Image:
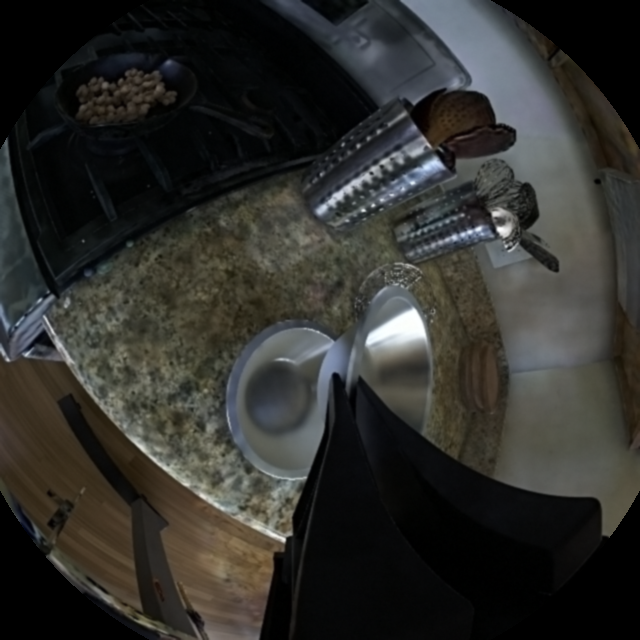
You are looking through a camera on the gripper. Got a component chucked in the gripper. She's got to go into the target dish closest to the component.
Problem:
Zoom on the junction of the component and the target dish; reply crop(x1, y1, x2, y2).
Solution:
crop(120, 240, 450, 570)
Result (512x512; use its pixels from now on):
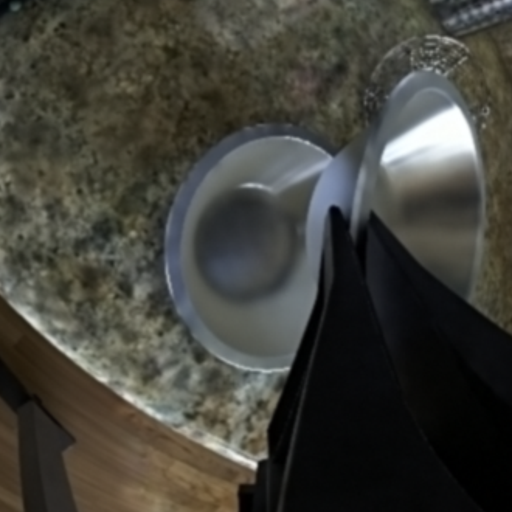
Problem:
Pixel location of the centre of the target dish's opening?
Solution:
[290, 250]
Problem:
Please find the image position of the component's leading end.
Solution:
[353, 225]
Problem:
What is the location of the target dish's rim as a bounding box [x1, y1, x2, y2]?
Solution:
[181, 136, 368, 359]
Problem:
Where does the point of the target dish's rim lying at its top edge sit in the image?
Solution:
[299, 138]
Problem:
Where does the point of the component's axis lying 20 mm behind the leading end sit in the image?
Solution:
[388, 228]
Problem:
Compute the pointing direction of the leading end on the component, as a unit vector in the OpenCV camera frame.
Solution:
[-0.76, 0.07, 0.65]
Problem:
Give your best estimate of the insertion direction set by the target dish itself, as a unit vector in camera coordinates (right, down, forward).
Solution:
[-0.63, 0.18, 0.76]
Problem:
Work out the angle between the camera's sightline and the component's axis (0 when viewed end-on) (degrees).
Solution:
56
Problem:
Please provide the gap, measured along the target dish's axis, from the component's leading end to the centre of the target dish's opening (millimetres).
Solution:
35
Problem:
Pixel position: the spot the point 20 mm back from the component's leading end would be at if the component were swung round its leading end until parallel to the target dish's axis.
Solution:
[383, 225]
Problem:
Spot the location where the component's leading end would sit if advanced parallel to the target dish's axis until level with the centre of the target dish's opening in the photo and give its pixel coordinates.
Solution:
[309, 224]
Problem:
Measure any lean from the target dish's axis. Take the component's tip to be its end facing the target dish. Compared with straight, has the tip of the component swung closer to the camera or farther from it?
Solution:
closer
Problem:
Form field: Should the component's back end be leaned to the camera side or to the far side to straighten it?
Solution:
The back end should be leaned 11° to the camera side.
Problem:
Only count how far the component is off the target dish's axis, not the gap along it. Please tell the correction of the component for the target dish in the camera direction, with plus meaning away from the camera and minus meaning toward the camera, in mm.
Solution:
-12 mm
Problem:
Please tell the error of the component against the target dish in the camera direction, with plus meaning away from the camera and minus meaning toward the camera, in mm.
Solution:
+12 mm
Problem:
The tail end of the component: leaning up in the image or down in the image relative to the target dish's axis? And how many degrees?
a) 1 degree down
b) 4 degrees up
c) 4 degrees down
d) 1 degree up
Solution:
c
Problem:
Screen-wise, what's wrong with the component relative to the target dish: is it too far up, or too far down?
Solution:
It's too far up on the screen.
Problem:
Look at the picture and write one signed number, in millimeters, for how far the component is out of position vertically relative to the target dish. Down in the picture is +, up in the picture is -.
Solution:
-15 mm
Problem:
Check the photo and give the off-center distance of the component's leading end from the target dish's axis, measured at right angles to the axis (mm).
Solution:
19
